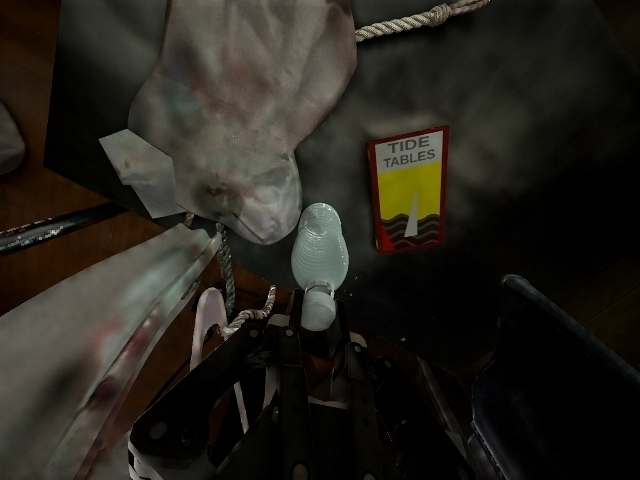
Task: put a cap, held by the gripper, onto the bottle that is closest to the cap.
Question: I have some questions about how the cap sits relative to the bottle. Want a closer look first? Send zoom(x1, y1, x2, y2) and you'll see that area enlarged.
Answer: zoom(270, 240, 370, 340)
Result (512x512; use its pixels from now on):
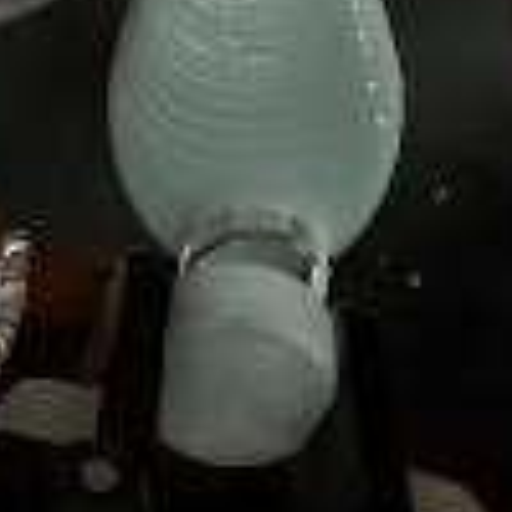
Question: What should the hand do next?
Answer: Shift the cap 0.003 m to the right. Then slide it straight on.
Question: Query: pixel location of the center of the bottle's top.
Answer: (255, 289)
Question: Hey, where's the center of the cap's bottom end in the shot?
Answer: (236, 338)
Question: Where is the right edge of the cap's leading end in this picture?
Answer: (334, 338)
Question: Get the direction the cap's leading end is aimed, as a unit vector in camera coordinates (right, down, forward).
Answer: [-0.01, -0.44, 0.90]
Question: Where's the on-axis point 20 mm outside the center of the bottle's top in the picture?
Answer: (256, 380)
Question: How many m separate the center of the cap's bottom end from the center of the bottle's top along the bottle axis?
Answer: 0.012 m
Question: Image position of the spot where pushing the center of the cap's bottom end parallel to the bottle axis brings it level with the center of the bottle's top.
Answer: (237, 288)
